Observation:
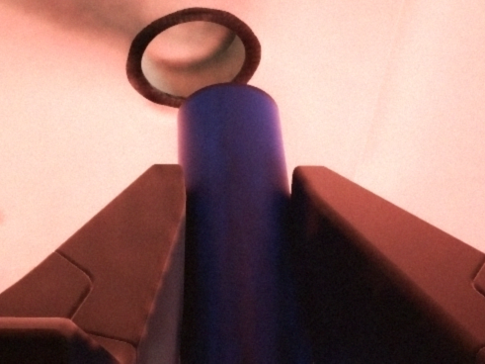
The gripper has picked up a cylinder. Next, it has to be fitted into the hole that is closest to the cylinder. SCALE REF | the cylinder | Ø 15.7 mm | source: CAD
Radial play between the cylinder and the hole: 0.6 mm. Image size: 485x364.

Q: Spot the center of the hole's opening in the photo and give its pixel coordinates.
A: (193, 62)

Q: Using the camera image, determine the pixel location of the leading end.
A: (227, 115)

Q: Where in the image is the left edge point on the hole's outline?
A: (142, 72)

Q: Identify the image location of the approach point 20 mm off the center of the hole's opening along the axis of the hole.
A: (210, 153)

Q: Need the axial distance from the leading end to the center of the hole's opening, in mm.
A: 11

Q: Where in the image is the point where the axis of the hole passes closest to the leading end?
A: (202, 110)

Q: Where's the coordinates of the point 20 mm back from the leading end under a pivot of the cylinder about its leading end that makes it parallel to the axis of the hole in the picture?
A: (250, 220)

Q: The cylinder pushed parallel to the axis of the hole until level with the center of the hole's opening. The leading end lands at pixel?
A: (217, 67)

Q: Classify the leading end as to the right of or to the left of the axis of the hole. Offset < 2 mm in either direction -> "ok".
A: Right

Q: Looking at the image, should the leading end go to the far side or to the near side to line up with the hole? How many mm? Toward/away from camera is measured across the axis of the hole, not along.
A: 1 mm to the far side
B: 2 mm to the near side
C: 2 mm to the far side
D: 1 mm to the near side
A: B

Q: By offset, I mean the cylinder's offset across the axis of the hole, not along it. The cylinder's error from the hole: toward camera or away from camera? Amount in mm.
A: Away from camera, 2 mm.

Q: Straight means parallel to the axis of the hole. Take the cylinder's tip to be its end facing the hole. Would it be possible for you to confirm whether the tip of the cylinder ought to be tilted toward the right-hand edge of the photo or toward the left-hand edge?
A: It ought to be tilted toward the left-hand edge.

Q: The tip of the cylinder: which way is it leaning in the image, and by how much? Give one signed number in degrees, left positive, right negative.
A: -6°

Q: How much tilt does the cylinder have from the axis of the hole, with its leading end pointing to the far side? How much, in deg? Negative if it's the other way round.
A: -1

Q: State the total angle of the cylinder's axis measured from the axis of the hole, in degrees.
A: 6

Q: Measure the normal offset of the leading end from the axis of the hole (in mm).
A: 4
